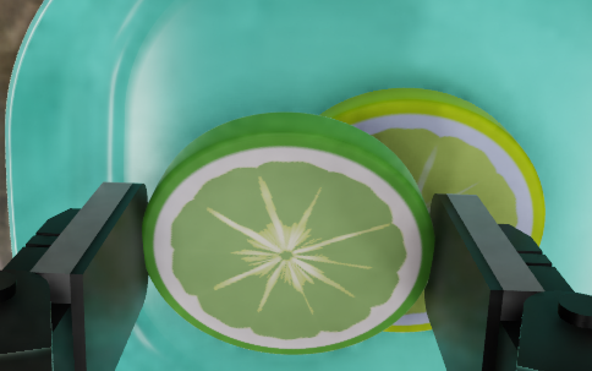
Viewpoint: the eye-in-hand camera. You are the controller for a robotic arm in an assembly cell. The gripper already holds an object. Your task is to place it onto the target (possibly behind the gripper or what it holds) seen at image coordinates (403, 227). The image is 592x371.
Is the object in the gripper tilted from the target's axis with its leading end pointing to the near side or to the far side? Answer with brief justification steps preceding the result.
If it were straight, the object would be seen about 34° from end-on
It's seen about 40° from end-on
Its rear end leans 40 - 34 = 6° to the far side, so its leading end points to the near side
So: near side
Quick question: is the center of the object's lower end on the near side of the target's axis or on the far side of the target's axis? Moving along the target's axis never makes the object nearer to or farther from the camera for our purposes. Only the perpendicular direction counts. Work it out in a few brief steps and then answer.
Leading end at (288, 224), target at (403, 227)
Gap along the axis ≈ 5.1 mm
Pushed straight on, it lands at (289, 209)
Its miss has a component of 20.4 px to the near side
Scale that way ≈ 4.51 px/mm
Offset = 20.4 / 4.51 = 4.5 mm
So: near side
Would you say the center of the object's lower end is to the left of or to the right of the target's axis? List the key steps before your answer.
Leading end at (288, 224), target at (403, 227)
Gap along the axis ≈ 5.1 mm
Pushed straight on, it lands at (289, 209)
Its miss has a component of 112.7 px left
Scale that way ≈ 5.38 px/mm
Offset = 112.7 / 5.38 = 20.9 mm
So: left
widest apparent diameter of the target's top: 282 px
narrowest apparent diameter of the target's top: 232 px
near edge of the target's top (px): (404, 100)
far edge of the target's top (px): (402, 335)
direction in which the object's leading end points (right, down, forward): [0.06, -0.52, 0.85]
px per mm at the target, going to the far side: 4.5
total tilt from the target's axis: 6°
